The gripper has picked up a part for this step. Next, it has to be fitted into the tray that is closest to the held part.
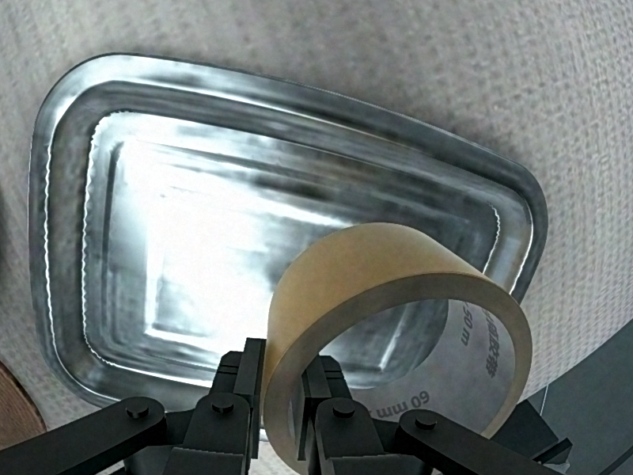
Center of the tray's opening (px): [289, 310]
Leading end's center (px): [371, 323]
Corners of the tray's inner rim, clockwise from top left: [62, 76], [546, 203], [429, 436], [60, 382]
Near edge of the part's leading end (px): [343, 227]
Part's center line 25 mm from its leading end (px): [385, 354]
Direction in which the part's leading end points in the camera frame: [-0.03, -0.29, 0.96]
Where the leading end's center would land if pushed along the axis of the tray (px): [365, 311]

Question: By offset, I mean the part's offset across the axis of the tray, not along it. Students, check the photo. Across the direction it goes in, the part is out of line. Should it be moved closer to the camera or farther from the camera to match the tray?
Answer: Closer

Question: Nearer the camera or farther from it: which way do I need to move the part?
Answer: Nearer the camera.

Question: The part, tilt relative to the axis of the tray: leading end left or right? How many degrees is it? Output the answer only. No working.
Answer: 1 deg right

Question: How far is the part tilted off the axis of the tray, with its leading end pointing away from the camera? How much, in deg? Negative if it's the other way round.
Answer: +4

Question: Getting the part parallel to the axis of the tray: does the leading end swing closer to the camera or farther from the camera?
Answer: Closer
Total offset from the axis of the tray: 3.58 cm
